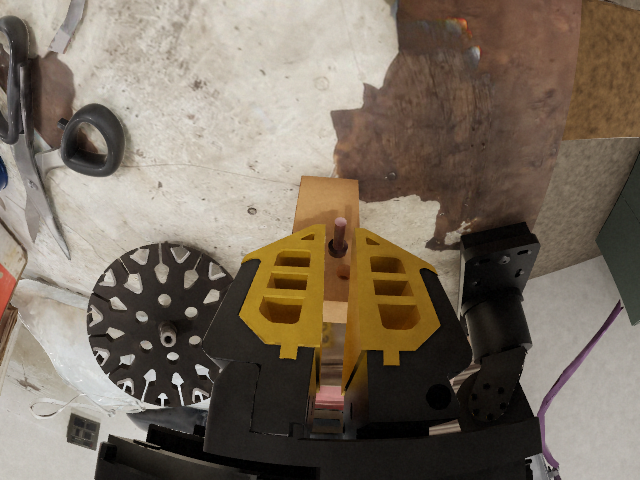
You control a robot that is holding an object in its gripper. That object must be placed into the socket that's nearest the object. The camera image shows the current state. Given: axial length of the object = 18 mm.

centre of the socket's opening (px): (344, 272)
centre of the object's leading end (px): (337, 249)
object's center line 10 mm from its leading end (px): (338, 235)
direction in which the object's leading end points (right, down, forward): [0.00, 0.60, 0.80]
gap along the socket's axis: 26.7 mm
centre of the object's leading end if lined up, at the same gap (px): (351, 239)
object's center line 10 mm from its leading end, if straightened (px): (340, 234)
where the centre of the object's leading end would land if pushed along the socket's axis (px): (332, 282)
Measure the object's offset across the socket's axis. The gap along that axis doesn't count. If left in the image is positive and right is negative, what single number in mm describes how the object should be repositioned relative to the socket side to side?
-5.0 mm
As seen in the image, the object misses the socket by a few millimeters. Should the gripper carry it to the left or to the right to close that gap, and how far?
To the right, 5.0 mm
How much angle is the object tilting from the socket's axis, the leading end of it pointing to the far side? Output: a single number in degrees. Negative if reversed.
2
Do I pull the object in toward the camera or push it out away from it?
Push it out away from the camera, 7.2 mm.
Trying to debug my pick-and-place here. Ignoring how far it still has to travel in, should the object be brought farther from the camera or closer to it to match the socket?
Farther
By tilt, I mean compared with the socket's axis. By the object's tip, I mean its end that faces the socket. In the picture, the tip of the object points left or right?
right
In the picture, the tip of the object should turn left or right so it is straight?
left
